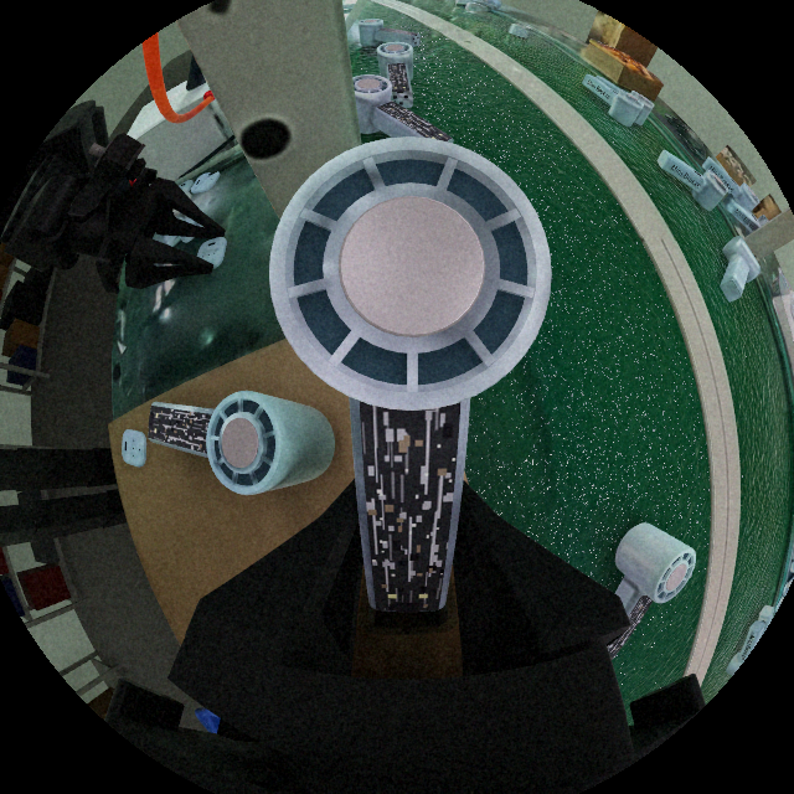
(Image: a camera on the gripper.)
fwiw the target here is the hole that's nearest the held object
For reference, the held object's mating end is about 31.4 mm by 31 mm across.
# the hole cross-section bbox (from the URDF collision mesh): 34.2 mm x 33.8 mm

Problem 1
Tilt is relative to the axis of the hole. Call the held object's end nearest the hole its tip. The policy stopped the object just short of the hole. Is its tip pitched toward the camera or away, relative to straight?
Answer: Its tip is pitched away from the camera.

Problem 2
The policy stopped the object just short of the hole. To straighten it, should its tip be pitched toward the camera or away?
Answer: Its tip should be pitched toward the camera.

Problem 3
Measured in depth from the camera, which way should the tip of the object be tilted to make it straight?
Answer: Toward the camera
